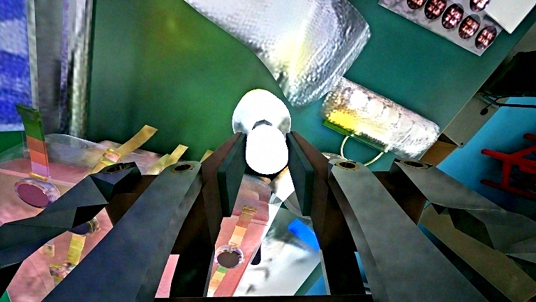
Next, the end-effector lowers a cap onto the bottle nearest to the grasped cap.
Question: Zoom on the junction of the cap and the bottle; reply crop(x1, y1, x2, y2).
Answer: crop(210, 80, 310, 180)
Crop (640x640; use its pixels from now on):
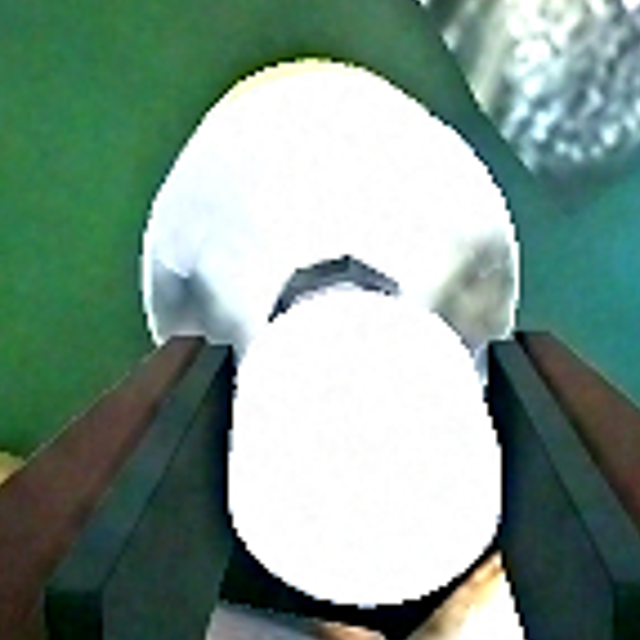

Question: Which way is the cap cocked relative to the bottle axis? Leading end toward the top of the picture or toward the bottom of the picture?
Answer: up

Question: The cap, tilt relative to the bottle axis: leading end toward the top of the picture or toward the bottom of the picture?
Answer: up

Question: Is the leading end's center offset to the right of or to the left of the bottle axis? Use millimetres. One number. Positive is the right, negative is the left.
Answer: +2.2

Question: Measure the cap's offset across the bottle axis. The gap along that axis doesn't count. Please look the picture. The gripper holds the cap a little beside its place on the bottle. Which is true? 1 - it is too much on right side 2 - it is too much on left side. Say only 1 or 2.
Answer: 1

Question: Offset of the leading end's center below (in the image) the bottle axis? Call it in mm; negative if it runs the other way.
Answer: -2.7

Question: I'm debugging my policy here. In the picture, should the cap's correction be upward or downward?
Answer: Downward
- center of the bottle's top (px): (339, 350)
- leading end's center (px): (357, 406)
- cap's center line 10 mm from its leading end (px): (358, 453)
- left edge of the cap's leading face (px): (233, 406)
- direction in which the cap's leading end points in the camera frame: [-0.02, -0.54, 0.84]
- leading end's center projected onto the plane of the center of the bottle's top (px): (354, 332)
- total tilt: 12°
